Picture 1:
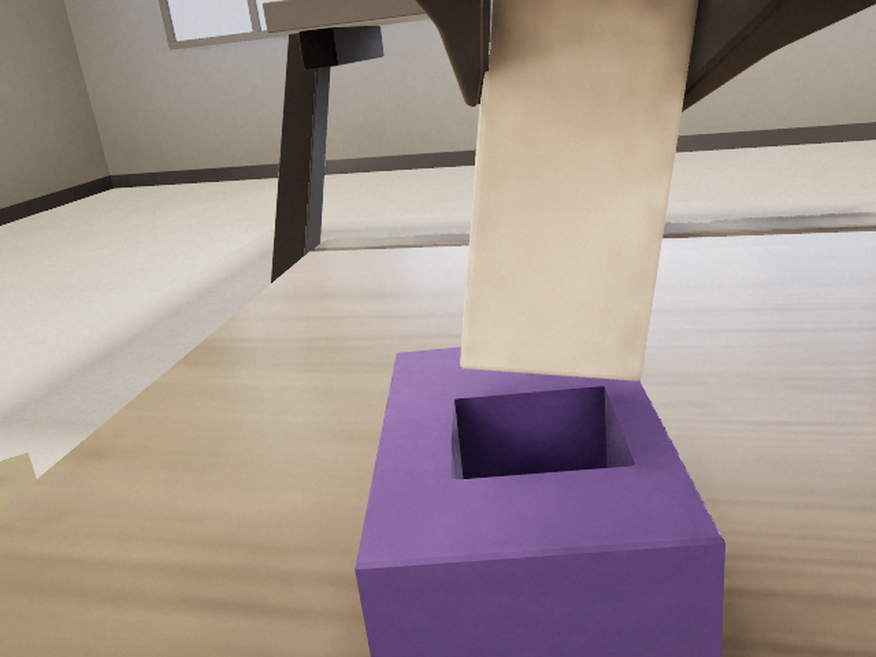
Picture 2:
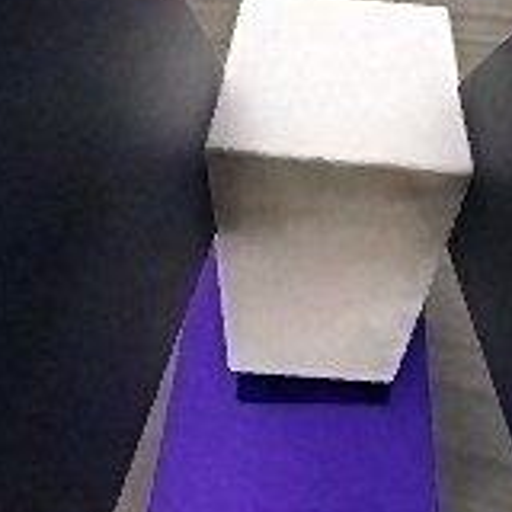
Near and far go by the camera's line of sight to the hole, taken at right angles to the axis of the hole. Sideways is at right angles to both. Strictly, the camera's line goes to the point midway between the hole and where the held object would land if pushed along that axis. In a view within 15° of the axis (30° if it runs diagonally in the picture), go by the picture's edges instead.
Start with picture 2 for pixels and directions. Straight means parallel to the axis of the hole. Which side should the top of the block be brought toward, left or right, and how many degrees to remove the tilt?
Left, 12.8°

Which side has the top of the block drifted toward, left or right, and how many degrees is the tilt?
Right, 12.8°

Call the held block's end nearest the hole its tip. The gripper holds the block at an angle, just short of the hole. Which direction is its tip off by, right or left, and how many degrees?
Left, 12.8 degrees

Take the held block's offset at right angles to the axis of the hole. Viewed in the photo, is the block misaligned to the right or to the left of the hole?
Right

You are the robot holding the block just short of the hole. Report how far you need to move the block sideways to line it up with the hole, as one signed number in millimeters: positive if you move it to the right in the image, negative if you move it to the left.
-2.1 mm

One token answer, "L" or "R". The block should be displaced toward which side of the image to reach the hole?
L

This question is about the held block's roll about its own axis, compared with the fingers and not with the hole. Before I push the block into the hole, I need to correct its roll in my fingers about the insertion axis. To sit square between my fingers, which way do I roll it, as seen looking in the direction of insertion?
Counterclockwise

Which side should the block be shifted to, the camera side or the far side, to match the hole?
The far side, 1.0 mm.

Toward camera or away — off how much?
1.0 mm toward the camera.
